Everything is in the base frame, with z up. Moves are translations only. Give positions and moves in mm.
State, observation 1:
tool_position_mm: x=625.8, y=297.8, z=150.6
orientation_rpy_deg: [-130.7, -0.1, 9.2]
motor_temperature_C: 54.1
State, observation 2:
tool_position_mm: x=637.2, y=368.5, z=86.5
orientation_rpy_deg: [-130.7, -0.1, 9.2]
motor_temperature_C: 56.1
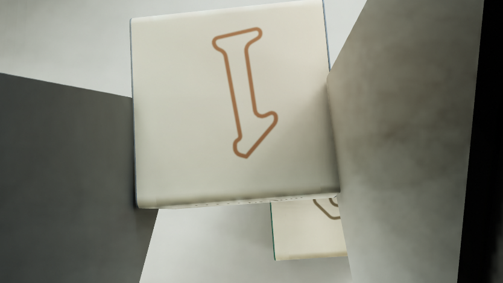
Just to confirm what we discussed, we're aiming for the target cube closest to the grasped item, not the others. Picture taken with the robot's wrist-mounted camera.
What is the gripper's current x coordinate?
637.2 mm

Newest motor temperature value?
56.1 C

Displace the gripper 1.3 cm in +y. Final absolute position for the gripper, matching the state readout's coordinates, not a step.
x=637.2, y=381.5, z=86.5
